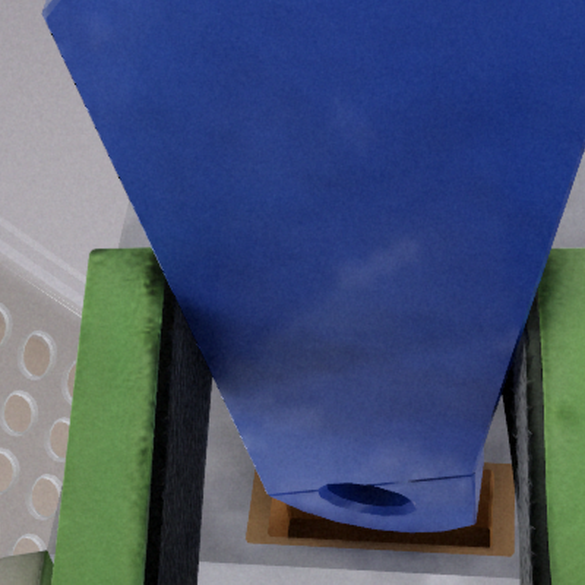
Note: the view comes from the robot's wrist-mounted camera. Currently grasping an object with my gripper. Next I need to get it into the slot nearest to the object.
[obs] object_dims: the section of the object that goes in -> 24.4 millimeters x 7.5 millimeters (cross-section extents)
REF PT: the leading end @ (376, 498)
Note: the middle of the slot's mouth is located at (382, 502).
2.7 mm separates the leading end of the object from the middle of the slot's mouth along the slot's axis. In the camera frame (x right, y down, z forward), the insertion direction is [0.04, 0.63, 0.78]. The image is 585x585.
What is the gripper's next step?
Tilt the object's rear end 8° to the far side, pivoting on its leading end. Twist it 6° counterclockwise, as seen from its rear end. Then guide it straight in.

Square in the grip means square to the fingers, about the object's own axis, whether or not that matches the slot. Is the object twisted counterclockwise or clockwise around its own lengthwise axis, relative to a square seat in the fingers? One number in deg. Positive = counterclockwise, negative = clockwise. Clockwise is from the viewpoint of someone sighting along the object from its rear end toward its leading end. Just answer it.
-10
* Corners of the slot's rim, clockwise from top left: (277, 459), (493, 470), (492, 548), (267, 536)
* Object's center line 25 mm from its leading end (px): (369, 427)
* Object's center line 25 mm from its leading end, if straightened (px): (366, 395)
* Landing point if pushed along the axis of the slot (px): (377, 508)
